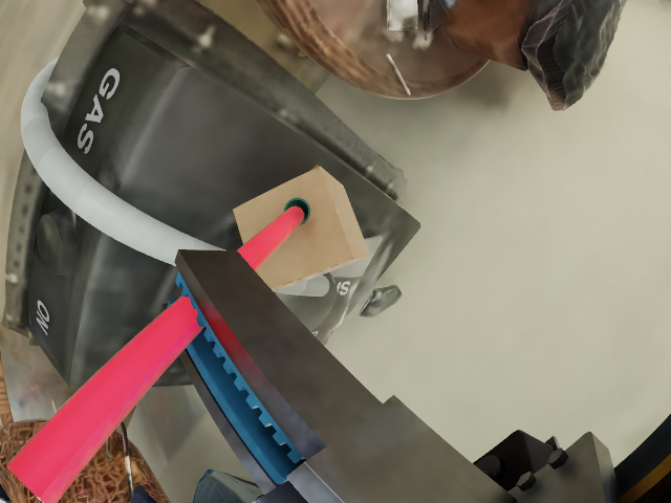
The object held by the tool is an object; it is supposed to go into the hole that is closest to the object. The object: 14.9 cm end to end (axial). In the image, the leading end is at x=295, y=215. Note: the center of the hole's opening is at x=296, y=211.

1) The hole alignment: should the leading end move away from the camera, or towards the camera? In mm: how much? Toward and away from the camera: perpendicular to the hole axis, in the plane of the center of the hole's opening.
1.5 mm away

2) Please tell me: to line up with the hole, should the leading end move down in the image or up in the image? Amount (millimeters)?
2.3 mm up

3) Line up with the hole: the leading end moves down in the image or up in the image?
up

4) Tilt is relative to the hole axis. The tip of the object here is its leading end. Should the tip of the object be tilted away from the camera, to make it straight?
No

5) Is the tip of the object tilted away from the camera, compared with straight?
Yes

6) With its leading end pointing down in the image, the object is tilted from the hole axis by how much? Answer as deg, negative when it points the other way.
-15.2

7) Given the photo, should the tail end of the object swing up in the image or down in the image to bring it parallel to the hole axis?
up

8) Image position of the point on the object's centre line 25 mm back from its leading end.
x=281, y=227

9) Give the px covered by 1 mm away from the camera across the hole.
1.7

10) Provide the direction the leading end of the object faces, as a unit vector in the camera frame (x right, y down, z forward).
[0.12, -0.32, 0.94]

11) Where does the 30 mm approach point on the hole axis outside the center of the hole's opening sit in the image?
x=271, y=203

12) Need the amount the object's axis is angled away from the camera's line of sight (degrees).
18.5

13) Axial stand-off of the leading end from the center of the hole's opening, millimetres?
4.1 mm

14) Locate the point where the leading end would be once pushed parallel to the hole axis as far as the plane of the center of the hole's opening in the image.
x=298, y=216

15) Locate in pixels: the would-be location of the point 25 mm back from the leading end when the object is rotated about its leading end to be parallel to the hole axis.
x=273, y=209
